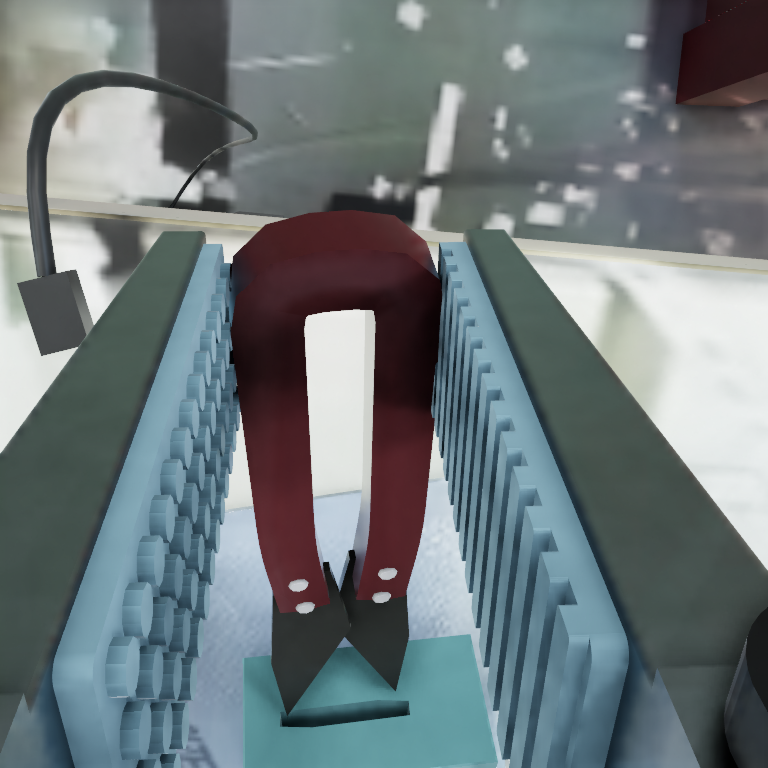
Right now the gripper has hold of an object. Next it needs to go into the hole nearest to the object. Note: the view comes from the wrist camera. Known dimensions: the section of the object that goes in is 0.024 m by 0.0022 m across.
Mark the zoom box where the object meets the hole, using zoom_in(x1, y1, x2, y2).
zoom_in(120, 358, 530, 768)
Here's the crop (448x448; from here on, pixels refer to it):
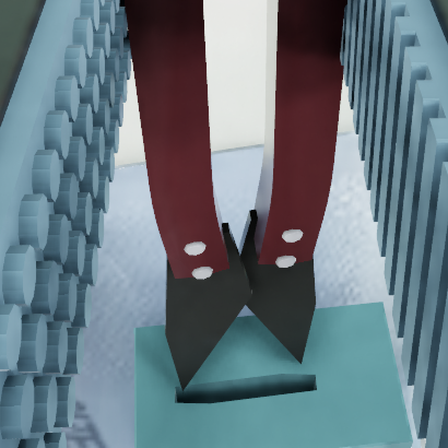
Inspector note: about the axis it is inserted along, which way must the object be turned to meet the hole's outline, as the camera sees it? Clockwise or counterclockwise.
clockwise
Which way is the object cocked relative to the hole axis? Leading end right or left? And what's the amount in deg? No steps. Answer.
0.3 degrees left
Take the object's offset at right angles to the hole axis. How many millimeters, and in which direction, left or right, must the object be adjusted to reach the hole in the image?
1 mm, right
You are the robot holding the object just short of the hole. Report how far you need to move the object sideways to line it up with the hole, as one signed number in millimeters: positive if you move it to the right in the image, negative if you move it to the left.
+1 mm
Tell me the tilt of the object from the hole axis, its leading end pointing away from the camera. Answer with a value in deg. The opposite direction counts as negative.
-0.5
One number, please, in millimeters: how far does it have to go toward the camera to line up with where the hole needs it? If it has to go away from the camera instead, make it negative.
+3 mm
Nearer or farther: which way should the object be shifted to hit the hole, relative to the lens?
Nearer
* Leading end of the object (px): [242, 373]
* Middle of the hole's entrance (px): [246, 388]
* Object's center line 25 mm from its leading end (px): [241, 305]
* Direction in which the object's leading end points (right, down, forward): [-0.03, 0.71, 0.70]
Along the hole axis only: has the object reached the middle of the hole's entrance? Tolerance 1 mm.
Yes
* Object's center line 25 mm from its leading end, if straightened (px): [240, 307]
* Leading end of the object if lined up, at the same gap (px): [245, 388]
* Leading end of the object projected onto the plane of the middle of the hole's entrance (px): [242, 374]
